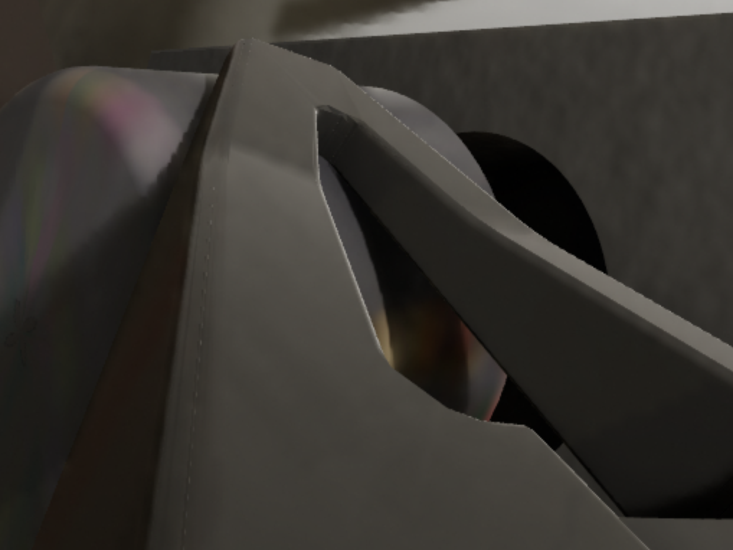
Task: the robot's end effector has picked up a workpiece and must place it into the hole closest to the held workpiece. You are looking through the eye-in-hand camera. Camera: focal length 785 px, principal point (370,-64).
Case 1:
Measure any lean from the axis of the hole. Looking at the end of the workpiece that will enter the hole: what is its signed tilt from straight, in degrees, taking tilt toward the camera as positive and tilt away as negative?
-2°
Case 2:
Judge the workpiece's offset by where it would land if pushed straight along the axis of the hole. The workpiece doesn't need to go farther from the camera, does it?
Yes, it does.
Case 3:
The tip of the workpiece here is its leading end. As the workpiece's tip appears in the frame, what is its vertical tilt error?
Tip tilted up
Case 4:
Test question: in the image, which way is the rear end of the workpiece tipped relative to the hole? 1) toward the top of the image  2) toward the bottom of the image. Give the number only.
2
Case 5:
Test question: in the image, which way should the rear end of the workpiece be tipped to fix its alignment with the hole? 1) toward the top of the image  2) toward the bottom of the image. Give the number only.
1
